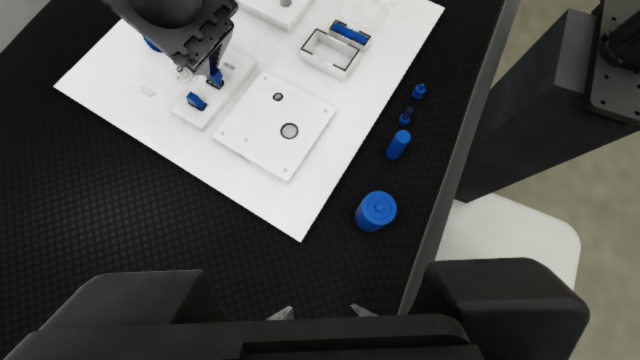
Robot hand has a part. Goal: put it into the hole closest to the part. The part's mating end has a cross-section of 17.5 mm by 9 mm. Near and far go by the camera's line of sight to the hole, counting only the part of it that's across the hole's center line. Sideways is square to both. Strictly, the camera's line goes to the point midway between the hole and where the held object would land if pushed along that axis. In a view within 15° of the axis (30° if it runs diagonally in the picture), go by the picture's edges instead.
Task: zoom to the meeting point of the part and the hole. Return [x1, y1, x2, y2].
[150, 30, 250, 130]
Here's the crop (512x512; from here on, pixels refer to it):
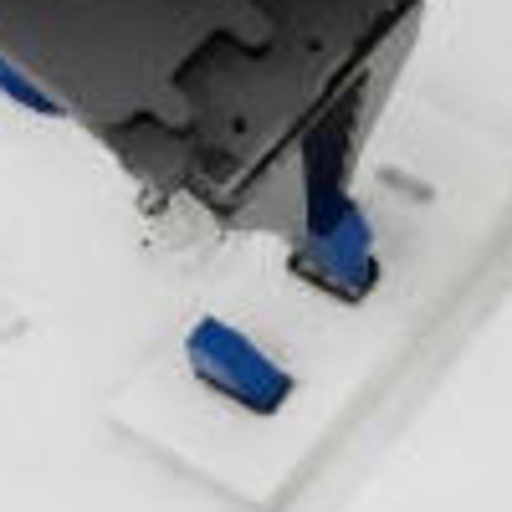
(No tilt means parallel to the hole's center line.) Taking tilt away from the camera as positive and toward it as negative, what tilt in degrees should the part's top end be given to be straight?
+6°
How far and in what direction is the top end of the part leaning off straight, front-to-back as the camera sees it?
6° toward the camera
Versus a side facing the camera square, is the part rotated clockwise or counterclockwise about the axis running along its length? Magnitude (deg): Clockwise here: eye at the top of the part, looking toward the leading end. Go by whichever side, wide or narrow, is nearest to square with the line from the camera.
counterclockwise, 28°
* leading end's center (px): [336, 258]
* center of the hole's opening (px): [336, 265]
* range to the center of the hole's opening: 40.3 cm
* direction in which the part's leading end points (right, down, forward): [-0.06, 0.21, 0.98]
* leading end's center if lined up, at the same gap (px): [330, 255]
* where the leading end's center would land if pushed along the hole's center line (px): [342, 269]
